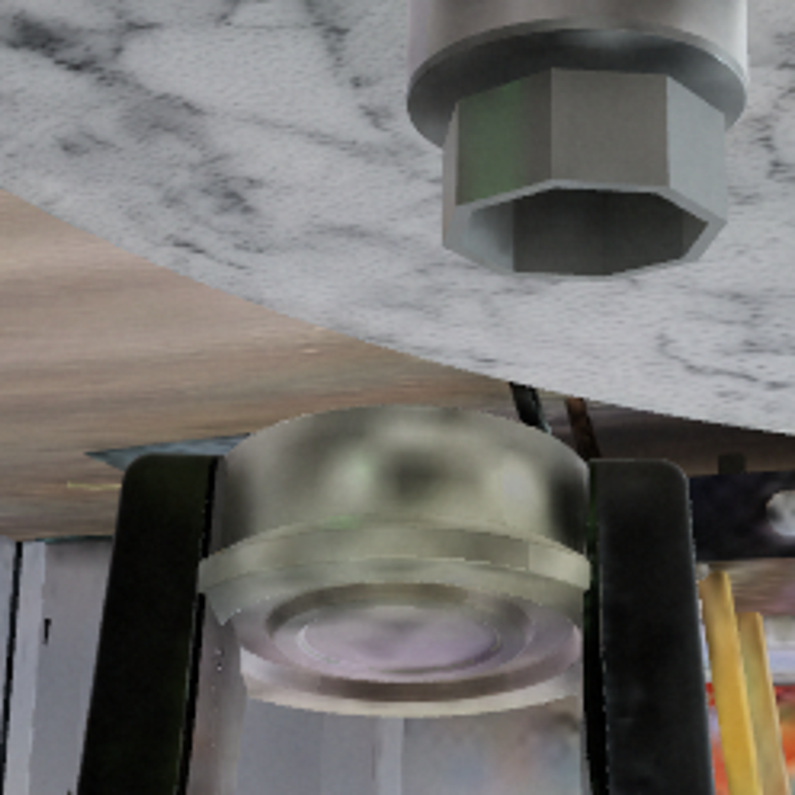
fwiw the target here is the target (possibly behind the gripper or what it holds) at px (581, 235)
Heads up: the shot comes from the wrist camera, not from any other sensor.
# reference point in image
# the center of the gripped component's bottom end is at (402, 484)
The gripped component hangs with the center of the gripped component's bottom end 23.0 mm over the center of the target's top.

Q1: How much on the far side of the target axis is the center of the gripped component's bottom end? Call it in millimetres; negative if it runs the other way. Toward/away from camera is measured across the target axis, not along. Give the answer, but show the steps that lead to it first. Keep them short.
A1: Leading end at (402, 484), target at (581, 235)
Gap along the axis ≈ 23.0 mm
Pushed straight on, it lands at (408, 202)
Its miss has a component of 33.8 px to the near side
Scale that way ≈ 4.62 px/mm
Offset = 33.8 / 4.62 = 7.3 mm
=> -7.3
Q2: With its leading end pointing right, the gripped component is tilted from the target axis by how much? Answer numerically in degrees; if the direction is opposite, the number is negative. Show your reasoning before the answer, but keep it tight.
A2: Leading end at (402, 484)
10 mm back along its center line: (399, 609)
If it were straight, that would be at (399, 615)
The difference has a component of 1.1 px right
At about 13.51 px/mm, that's 1.1 / 13.51 = 0.1 mm
Its tail end leans asin(0.1 / 10) = 1° that way, so its leading end points left
=> -1
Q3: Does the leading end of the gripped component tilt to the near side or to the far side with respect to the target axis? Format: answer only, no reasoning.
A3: far side
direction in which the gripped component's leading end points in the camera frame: [0.03, -0.90, 0.43]
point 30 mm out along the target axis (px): (584, 594)
